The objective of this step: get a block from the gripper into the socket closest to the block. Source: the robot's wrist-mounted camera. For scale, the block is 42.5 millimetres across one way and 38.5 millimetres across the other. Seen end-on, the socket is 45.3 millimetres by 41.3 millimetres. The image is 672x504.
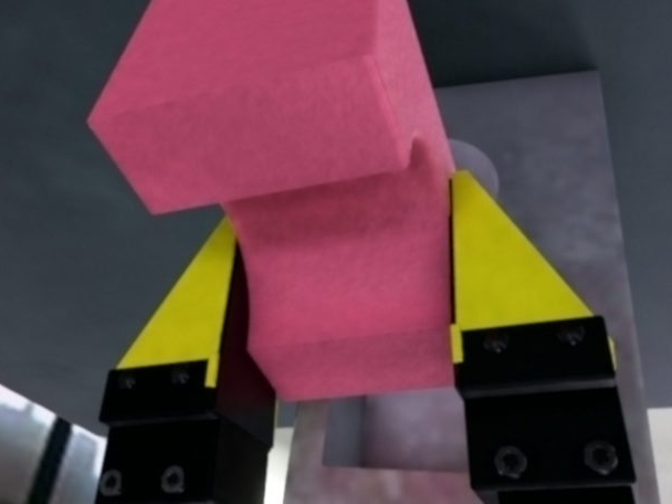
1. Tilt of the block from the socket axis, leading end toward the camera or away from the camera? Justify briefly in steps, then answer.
If it were straight, the block would be seen about 31° from end-on
It's seen about 40° from end-on
Its back end leans 40 - 31 = 9° away from the camera, so its leading end points toward the camera
=> toward
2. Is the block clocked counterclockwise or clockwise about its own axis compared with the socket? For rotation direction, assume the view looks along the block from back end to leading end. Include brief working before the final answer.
Across its leading end, its midline runs from (292, 325) to (480, 302)
Matched to the socket, that would run from (294, 319) to (480, 309)
So it's rolled about 5° counterclockwise
=> counterclockwise
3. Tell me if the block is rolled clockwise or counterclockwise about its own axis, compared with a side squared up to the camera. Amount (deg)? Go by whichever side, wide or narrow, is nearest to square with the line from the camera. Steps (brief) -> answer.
Across its leading end, its midline runs from (292, 325) to (480, 302)
Square to the camera, that would run from (294, 355) to (470, 273)
So it's rolled about 22° clockwise
=> 22° clockwise
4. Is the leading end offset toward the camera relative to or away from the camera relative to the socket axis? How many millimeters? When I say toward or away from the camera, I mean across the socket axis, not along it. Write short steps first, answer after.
Leading end at (382, 314), socket at (417, 386)
Gap along the axis ≈ 32.9 mm
Pushed straight in, it lands at (411, 377)
Its miss has a component of 10.6 px away from the camera
Scale that way ≈ 3.74 px/mm
Offset = 10.6 / 3.74 = 2.8 mm
=> 2.8 mm away
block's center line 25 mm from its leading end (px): (348, 239)
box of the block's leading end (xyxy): [281, 235, 486, 402]
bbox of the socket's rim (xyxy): [320, 310, 513, 475]
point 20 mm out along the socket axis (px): (401, 350)
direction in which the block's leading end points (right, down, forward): [0.33, 0.70, 0.63]
